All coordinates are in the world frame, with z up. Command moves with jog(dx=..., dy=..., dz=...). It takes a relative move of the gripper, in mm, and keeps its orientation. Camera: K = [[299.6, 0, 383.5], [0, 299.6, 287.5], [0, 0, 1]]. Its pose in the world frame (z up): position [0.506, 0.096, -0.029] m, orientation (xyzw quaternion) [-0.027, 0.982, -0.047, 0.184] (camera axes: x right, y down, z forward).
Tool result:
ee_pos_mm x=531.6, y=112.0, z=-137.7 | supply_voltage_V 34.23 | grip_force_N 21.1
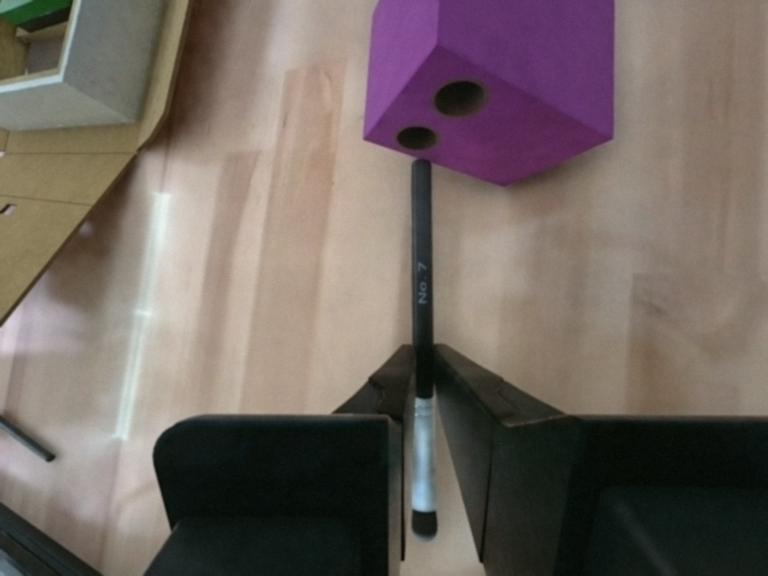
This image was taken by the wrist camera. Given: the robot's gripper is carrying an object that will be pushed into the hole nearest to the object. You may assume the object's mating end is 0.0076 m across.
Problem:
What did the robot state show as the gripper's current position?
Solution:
x=531.6, y=112.0, z=-137.7
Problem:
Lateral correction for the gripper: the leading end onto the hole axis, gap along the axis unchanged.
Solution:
jog(dx=0.9, dy=0.0, dz=3.2)
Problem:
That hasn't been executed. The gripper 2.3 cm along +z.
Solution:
jog(dx=0.0, dy=0.0, dz=23.0)
